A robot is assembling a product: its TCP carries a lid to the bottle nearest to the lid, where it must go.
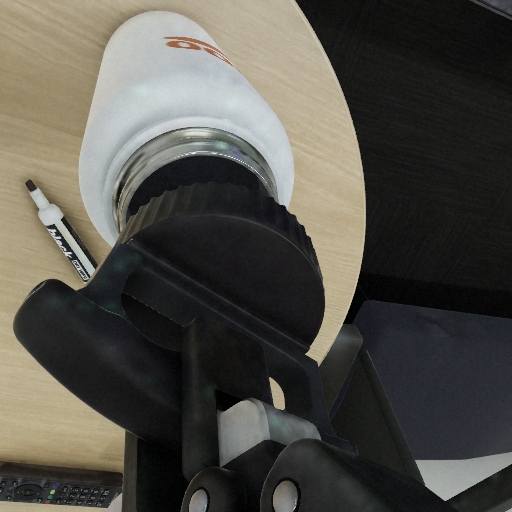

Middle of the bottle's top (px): x=202, y=226
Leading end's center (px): x=216, y=273
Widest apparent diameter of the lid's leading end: 202 px
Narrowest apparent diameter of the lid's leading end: 165 px
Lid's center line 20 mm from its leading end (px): x=213, y=311
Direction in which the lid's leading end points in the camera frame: [-0.03, -0.55, 0.83]
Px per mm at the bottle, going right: 2.8
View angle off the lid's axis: 36 deg
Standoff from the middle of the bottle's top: 19.1 mm
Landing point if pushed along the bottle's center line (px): x=208, y=243
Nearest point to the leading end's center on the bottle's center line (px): x=210, y=255

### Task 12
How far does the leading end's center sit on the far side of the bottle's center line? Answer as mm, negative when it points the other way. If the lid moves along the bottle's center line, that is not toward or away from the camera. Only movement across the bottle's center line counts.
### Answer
7.6

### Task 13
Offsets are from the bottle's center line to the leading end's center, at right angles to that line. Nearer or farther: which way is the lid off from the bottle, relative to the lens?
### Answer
Farther

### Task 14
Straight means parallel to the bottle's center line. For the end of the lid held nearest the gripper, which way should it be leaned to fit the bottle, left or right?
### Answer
right

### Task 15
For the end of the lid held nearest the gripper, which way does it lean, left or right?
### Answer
left

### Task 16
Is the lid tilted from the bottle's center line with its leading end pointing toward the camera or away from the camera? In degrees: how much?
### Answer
Away, 2 deg
